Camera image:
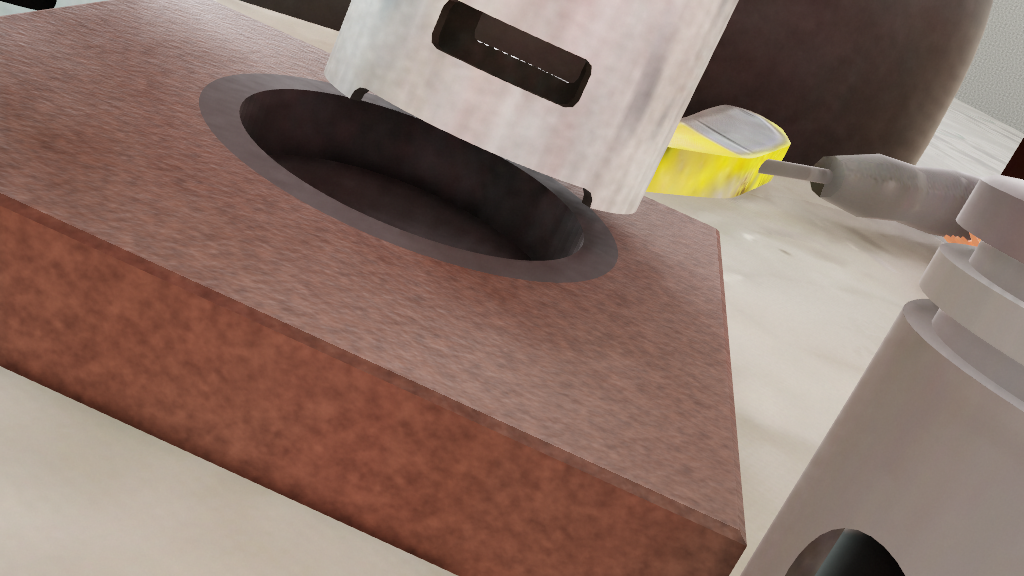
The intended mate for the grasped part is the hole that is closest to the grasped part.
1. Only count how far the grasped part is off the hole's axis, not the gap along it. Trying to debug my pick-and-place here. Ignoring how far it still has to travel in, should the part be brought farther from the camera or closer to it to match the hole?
Closer
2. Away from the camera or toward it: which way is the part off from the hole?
away
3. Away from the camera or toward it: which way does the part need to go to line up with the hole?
toward
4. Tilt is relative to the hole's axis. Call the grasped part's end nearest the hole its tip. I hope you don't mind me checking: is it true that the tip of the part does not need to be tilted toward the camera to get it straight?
Yes
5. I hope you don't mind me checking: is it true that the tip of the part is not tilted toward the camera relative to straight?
No
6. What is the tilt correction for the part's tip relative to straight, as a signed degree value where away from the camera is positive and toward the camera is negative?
+6°
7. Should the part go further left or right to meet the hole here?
left
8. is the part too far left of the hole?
no
